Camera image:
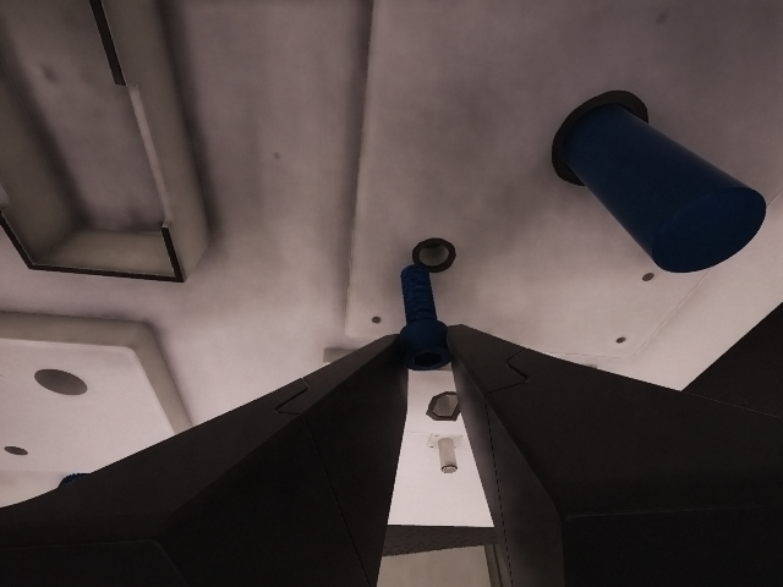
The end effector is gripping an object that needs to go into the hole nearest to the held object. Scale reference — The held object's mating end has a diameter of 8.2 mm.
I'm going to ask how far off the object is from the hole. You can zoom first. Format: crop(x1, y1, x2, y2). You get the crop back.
crop(340, 220, 490, 370)
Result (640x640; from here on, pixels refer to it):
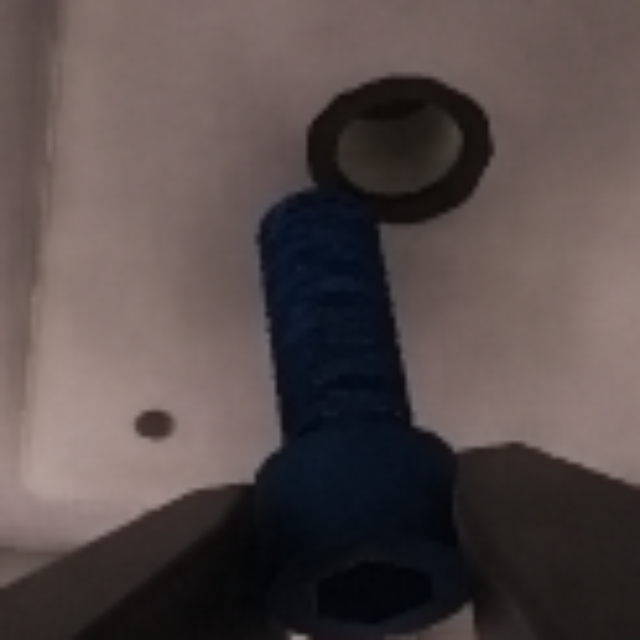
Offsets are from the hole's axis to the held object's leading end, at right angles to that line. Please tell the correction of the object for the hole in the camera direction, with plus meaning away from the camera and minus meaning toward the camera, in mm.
-2.2 mm
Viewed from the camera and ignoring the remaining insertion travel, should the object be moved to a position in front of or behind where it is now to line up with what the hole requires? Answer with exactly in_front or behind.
in_front
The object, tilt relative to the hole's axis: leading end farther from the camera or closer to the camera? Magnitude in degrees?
11° closer
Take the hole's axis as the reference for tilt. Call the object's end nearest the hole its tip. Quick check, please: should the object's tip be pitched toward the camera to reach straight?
No
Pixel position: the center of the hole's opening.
x=399, y=152
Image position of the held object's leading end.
x=316, y=229
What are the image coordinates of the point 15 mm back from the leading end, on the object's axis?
x=344, y=409
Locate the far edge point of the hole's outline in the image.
x=405, y=202
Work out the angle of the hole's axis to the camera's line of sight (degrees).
37
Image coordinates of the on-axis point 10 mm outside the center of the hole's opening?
x=415, y=244
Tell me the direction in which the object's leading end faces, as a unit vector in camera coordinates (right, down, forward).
[-0.08, -0.79, 0.61]
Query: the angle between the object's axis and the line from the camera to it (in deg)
50
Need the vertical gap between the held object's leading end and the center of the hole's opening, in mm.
4.3
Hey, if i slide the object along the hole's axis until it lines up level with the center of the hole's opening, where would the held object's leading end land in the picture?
x=312, y=191
